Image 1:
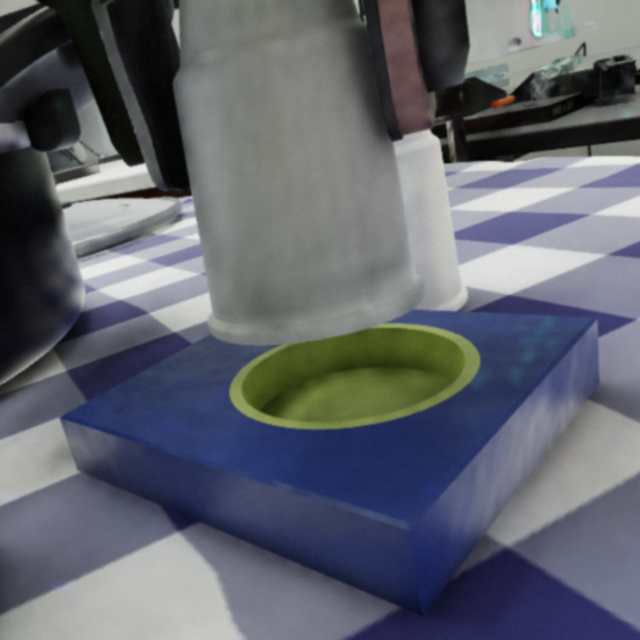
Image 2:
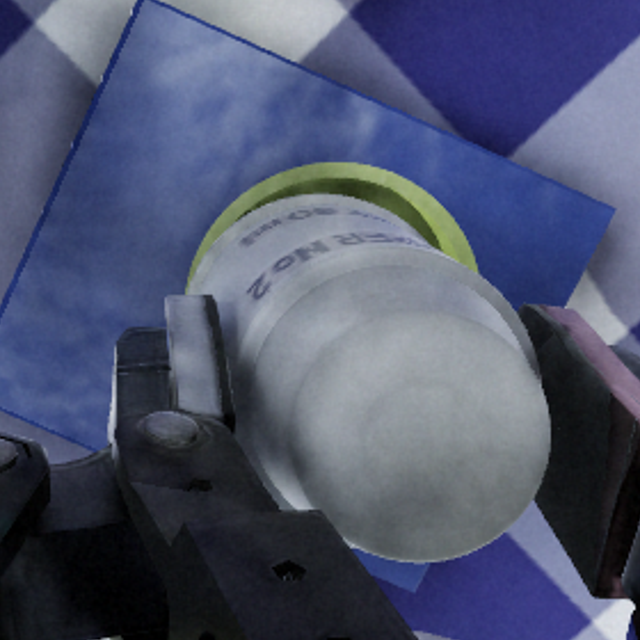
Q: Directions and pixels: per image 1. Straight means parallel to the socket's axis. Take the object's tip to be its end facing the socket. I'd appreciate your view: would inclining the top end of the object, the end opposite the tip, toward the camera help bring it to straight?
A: Yes
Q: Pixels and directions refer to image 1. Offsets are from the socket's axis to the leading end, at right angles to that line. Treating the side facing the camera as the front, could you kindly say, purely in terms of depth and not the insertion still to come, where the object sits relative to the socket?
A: Behind it
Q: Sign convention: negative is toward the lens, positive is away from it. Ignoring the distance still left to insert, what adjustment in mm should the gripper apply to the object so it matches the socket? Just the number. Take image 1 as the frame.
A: -1
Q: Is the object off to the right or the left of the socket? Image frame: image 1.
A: It's off to the left.
